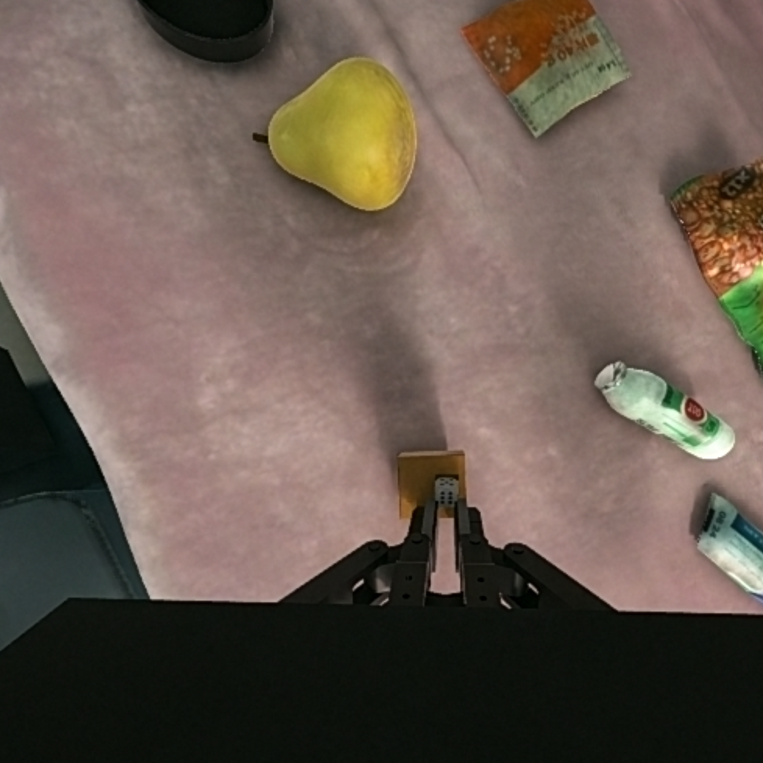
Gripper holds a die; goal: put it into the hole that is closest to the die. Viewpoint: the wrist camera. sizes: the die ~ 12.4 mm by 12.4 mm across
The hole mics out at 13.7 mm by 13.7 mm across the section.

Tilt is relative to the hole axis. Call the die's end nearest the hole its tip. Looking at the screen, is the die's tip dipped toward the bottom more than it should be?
No

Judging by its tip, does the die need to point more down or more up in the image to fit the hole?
down
